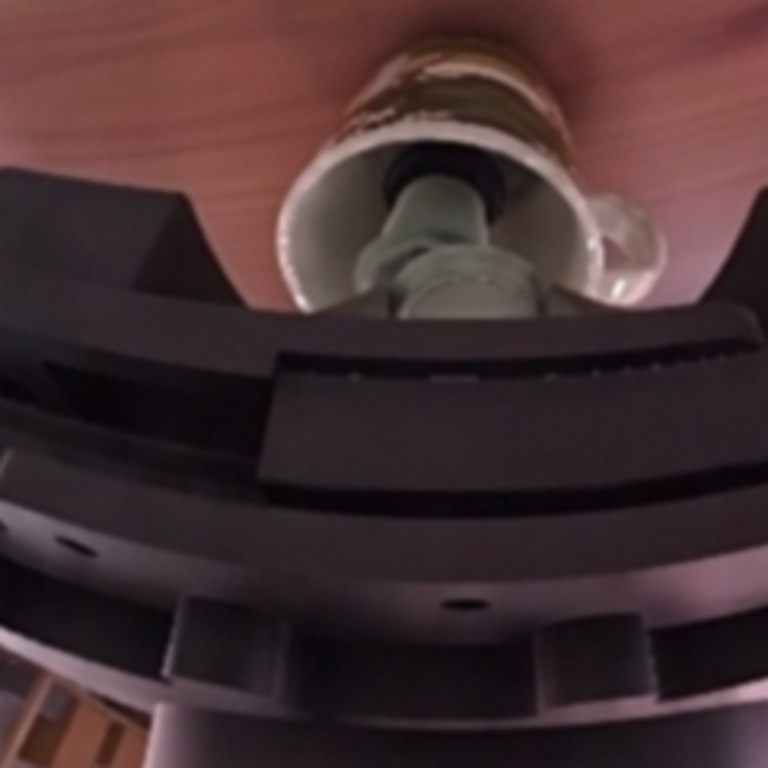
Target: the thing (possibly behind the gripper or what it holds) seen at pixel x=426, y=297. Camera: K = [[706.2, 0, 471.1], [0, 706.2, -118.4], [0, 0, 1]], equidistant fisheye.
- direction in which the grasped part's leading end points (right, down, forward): [-0.02, 0.05, 1.00]
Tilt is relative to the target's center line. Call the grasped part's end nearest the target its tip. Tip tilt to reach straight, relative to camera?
10° toward the camera.
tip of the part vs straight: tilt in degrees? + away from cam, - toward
+10°
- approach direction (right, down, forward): [0.05, -0.12, 0.99]
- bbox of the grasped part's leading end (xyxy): [386, 243, 550, 374]
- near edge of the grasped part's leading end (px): [477, 243]
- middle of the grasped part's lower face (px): [468, 312]
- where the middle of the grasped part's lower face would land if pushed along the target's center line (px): [470, 290]
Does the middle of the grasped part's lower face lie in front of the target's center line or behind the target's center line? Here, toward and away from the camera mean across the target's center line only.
in front
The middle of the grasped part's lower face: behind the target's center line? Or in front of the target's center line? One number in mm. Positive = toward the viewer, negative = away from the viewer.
3.7
